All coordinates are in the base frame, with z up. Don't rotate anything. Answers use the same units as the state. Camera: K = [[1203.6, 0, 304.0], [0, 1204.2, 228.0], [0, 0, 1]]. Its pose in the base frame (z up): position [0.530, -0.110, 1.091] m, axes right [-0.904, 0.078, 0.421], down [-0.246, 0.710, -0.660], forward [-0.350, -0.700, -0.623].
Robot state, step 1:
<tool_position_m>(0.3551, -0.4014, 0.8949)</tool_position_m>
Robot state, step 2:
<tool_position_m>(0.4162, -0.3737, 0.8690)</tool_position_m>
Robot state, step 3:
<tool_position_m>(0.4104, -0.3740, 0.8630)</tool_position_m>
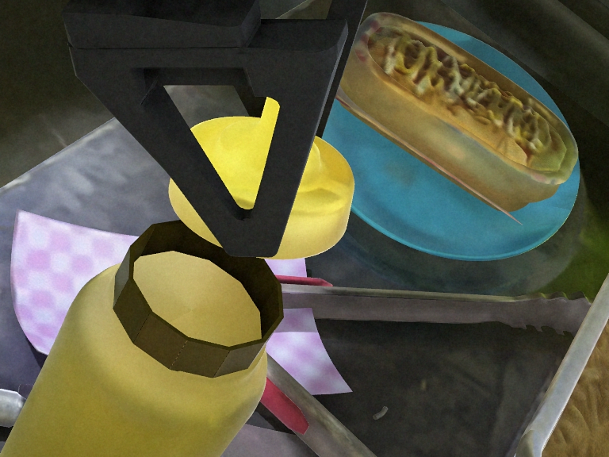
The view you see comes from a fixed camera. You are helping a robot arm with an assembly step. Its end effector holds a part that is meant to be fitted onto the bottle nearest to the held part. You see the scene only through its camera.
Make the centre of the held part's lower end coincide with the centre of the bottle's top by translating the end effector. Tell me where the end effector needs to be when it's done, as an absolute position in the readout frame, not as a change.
(0.4224, -0.3499, 0.8501)
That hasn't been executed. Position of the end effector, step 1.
(0.3551, -0.4014, 0.8949)
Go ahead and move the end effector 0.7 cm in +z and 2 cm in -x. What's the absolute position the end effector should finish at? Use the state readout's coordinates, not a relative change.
(0.3904, -0.3740, 0.8700)
